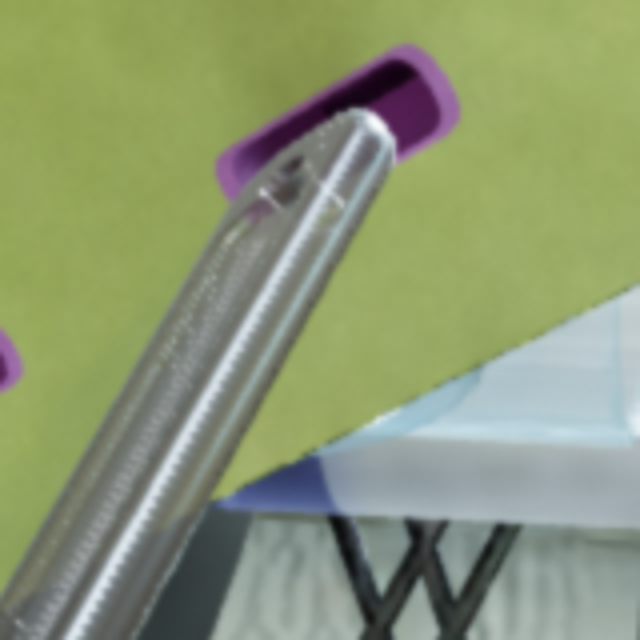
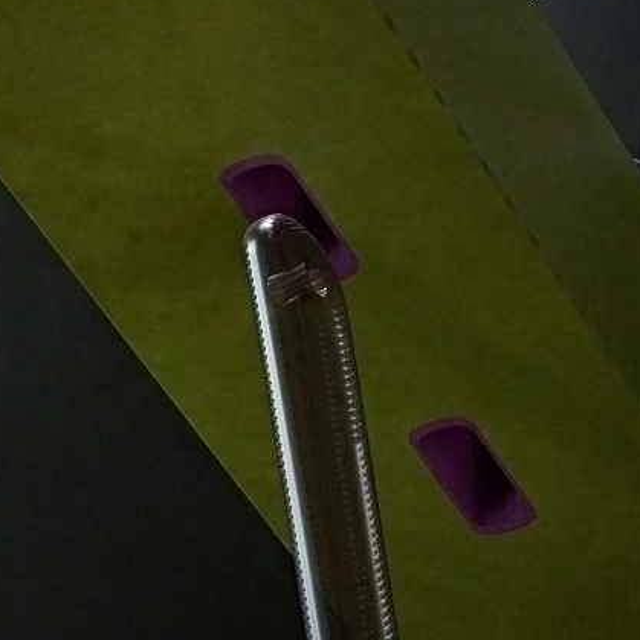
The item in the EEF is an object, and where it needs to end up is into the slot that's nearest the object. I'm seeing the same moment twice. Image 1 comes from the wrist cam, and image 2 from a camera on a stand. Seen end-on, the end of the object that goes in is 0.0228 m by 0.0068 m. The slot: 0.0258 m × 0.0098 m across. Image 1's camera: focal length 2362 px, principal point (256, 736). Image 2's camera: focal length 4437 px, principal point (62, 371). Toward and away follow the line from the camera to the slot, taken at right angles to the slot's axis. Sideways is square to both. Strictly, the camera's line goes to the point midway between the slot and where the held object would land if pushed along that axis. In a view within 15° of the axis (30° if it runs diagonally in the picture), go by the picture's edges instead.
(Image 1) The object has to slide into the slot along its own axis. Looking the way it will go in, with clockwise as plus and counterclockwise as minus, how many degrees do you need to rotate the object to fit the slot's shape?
+4°
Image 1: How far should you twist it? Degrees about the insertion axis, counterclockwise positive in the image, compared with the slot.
-4
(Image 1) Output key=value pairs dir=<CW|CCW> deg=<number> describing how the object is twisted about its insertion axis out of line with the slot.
dir=CCW deg=4
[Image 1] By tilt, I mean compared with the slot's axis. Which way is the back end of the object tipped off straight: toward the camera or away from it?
The back end is tipped away from the camera.
